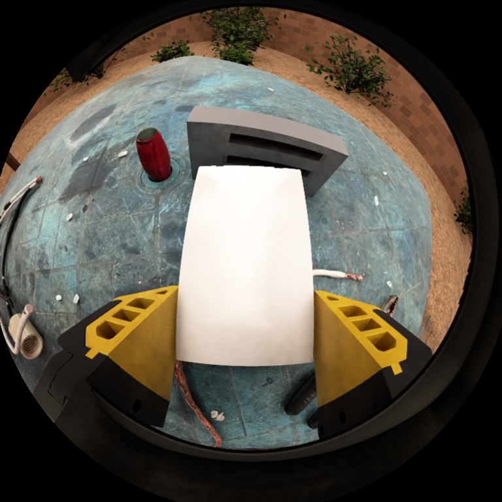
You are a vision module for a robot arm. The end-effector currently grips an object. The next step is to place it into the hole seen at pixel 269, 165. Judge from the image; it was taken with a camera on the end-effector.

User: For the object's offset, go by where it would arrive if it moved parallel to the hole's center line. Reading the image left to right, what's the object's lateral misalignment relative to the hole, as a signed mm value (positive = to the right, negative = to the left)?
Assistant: -15.6 mm
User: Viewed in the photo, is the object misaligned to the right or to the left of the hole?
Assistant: Left
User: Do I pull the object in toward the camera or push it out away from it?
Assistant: Push it out away from the camera, 17.3 mm.
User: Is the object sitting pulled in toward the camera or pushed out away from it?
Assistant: Pulled in toward the camera, 17.3 mm.
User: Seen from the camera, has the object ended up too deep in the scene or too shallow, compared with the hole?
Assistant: Too shallow
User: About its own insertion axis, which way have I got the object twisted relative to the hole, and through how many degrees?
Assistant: Counterclockwise, through 9.7 degrees.
